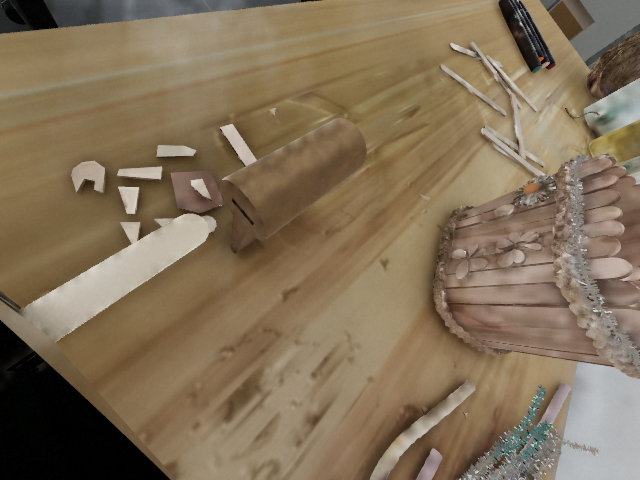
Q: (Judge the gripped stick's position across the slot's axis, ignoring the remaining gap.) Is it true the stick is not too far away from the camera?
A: No

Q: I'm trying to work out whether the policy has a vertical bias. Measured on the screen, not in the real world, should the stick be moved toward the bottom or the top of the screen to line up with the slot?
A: Bottom
